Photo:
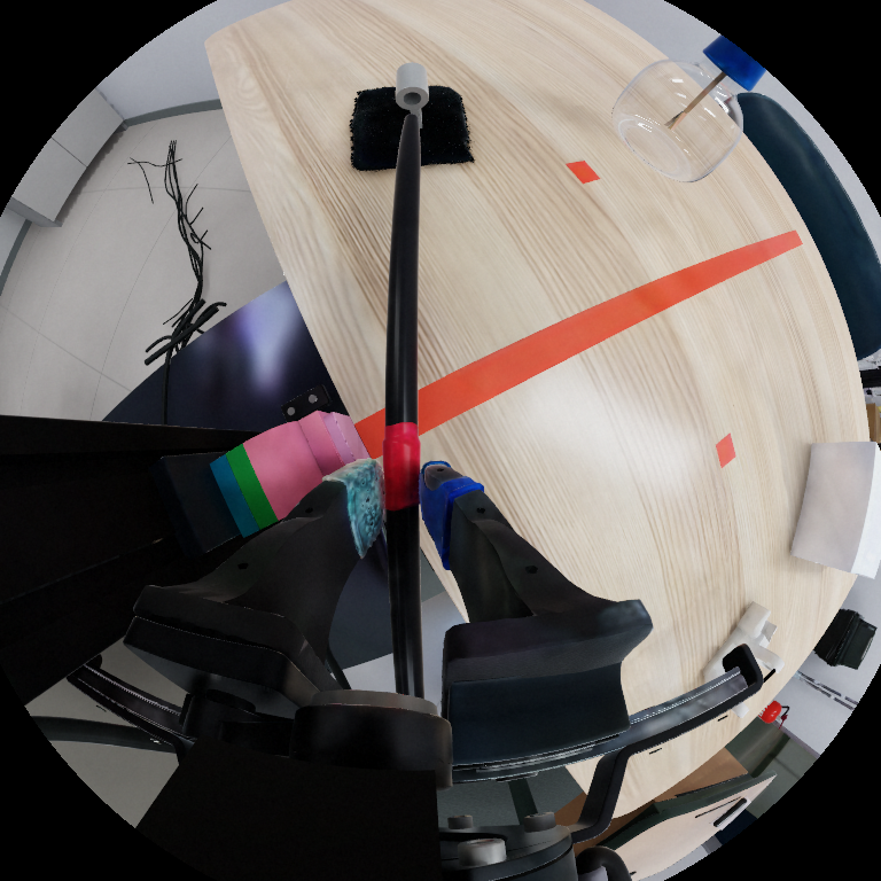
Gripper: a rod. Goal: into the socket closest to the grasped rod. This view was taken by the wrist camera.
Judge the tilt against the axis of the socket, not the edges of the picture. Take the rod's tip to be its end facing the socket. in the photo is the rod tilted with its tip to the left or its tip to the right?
right

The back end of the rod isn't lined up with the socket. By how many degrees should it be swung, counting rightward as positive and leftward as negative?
+3°

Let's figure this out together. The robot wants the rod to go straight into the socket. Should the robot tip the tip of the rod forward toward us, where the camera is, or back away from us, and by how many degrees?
Forward toward us, 3 degrees.

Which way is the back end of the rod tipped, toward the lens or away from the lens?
Toward the lens
